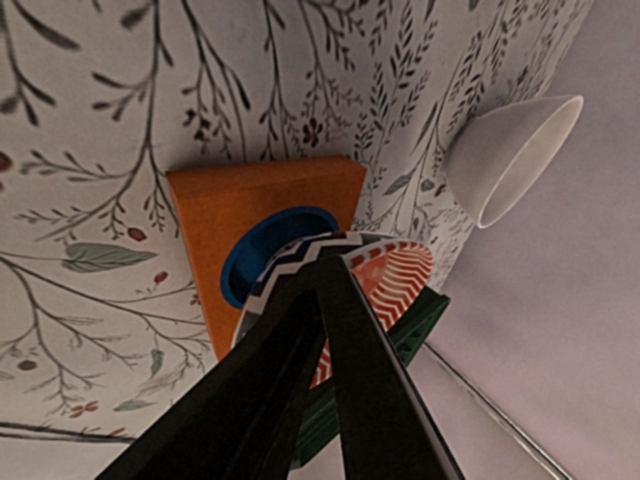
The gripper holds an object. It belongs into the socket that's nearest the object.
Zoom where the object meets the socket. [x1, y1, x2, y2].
[170, 140, 410, 380]
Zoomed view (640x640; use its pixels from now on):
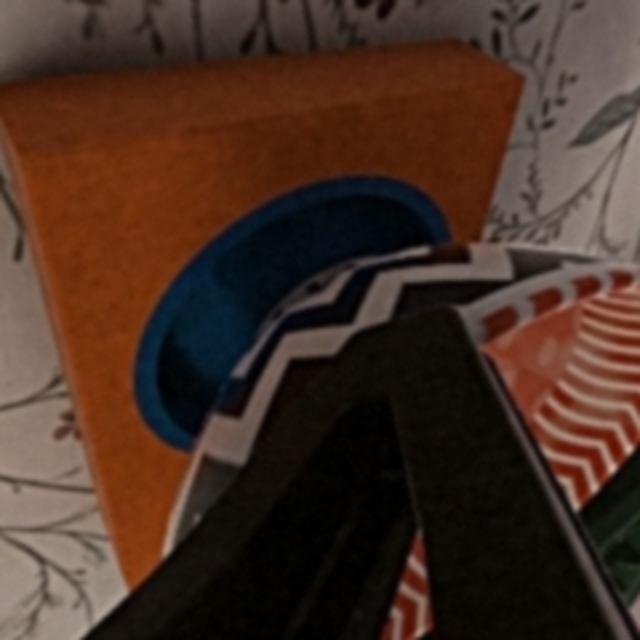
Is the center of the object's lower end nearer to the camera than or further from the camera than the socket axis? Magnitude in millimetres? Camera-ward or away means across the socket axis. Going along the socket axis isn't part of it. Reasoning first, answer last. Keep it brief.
Leading end at [341, 336], socket at [314, 330]
Gap along the axis ≈ 3.4 mm
Pushed straight in, it lands at [333, 327]
Its miss has a component of 9.8 px further from the camera
Scale that way ≈ 2.46 px/mm
Offset = 9.8 / 2.46 = 4.0 mm
Answer: Further, 4.0 mm
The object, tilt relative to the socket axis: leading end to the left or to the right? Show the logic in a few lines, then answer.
Leading end at [341, 336]
10 mm back along its center line: [361, 365]
If it were straight, that would be at [363, 363]
The difference has a component of 2.5 px to the left
At about 4.35 px/mm, that's 2.5 / 4.35 = 0.6 mm
Its back end leans asin(0.6 / 10) = 3° that way, so its leading end points to the right
Answer: Right
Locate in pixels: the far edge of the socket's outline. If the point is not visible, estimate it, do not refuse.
[364, 390]
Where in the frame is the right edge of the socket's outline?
[433, 235]
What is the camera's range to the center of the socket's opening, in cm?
15.3 cm
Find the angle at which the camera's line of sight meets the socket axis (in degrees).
53°
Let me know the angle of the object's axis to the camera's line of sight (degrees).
55°
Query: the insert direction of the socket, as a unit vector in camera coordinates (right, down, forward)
[-0.57, -0.57, 0.59]
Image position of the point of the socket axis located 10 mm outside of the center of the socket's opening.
[335, 357]
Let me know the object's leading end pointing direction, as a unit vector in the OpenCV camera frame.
[-0.53, -0.61, 0.59]
